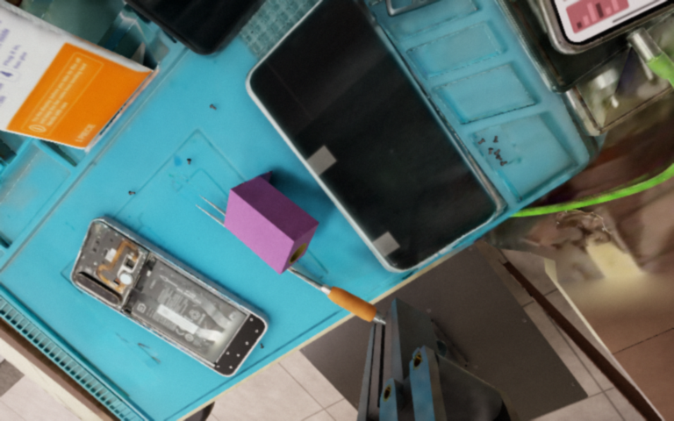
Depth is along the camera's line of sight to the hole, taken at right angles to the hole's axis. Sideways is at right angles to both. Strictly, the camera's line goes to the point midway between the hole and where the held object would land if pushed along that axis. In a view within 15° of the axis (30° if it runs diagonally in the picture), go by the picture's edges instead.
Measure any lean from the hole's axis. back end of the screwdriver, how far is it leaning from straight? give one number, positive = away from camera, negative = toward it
+13°
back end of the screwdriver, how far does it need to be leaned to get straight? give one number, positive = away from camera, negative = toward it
-13°
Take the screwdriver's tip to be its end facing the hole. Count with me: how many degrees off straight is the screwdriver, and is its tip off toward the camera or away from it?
13 degrees, toward the camera.
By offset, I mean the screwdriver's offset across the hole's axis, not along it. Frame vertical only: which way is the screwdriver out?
Toward the bottom
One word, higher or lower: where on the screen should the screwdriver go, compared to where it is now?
higher
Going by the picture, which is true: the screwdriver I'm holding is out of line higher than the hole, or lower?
lower
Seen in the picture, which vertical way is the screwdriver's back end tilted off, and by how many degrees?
Up, 11°
